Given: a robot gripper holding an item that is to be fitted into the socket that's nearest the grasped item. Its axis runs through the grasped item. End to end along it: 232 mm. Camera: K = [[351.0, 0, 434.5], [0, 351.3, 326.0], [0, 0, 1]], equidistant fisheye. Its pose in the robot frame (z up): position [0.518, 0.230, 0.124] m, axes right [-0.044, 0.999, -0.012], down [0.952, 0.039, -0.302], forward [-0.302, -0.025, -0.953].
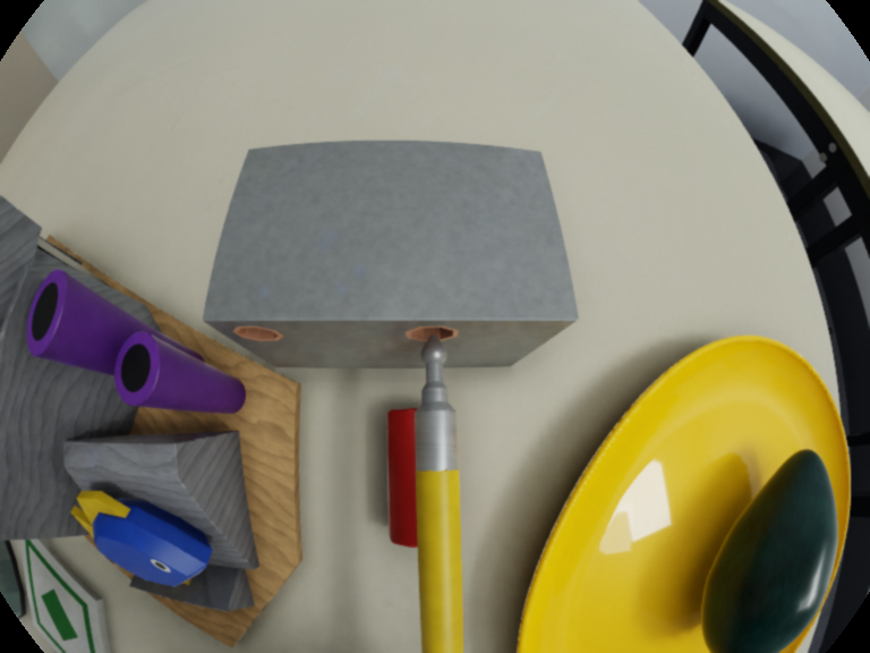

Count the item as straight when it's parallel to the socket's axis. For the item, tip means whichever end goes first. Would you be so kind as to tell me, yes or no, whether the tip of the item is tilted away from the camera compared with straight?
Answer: Yes

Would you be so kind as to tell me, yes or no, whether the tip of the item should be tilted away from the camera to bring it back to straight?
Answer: No

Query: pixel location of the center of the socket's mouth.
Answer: (431, 334)

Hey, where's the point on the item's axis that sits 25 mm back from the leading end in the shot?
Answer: (436, 446)

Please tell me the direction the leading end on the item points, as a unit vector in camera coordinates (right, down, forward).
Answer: [-0.03, -0.93, 0.36]

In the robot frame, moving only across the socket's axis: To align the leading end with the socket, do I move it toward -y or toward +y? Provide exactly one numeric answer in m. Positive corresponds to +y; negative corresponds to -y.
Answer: -0.0004

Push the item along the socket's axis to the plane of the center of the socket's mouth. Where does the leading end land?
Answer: (433, 333)

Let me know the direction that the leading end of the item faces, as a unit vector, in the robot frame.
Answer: [-1.00, -0.07, -0.06]

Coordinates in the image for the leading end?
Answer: (433, 336)

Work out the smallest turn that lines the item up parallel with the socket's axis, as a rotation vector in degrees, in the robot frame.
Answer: [0, 3, 0]

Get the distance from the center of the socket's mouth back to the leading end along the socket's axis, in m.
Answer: 0.0006

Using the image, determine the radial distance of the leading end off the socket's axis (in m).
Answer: 0.0006
